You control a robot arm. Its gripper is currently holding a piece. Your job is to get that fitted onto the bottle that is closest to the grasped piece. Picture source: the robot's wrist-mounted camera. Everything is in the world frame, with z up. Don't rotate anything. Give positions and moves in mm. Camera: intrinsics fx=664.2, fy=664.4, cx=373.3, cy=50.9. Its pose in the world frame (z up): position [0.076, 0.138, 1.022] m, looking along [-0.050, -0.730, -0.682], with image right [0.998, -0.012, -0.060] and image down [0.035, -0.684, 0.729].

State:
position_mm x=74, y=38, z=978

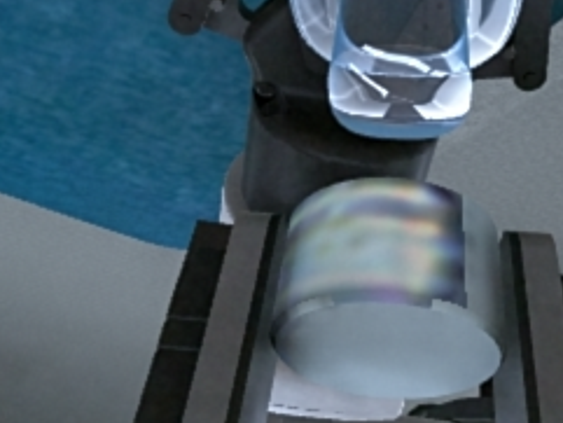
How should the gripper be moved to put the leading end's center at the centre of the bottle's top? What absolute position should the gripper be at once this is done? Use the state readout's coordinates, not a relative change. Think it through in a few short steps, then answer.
Now at x=74, y=38, z=978
Move by x=0, y=7, z=-24
x: 74 + 0 = 74
y: 38 + 7 = 45
z: 978 - 24 = 954
=> x=74, y=45, z=954
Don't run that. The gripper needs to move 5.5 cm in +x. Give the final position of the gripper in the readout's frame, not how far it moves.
x=129, y=38, z=978
